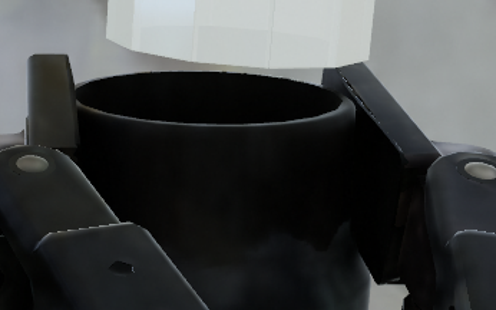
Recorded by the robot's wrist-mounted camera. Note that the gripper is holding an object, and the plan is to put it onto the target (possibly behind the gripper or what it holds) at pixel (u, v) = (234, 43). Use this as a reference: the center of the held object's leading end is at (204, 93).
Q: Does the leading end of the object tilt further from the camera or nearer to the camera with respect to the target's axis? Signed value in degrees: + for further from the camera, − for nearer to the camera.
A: 0

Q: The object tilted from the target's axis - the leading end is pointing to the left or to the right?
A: Left

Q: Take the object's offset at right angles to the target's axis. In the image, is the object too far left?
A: Yes
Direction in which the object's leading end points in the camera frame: [-0.01, -0.99, -0.14]
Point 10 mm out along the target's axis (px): (229, 104)
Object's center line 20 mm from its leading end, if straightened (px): (195, 211)
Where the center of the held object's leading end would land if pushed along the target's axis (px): (208, 42)
